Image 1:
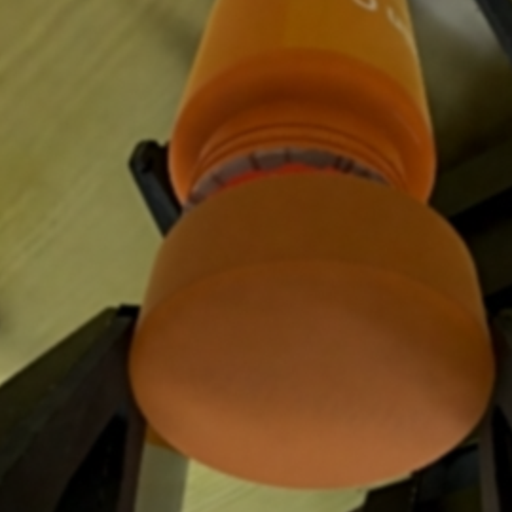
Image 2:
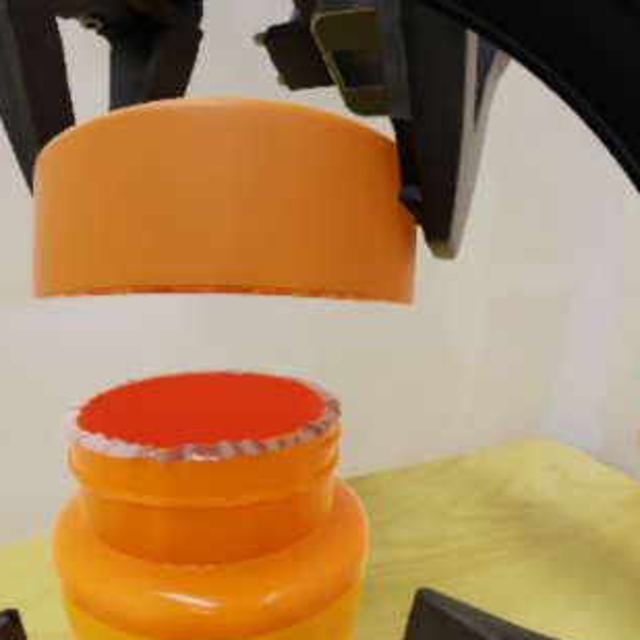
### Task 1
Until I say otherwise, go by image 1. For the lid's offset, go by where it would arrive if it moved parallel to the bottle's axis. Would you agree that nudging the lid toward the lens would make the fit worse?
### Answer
Yes
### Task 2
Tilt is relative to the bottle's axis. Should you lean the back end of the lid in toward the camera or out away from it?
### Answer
away
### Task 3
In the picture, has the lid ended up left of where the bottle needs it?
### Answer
No
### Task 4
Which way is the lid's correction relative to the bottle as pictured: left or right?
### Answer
Left
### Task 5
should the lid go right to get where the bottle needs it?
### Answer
no
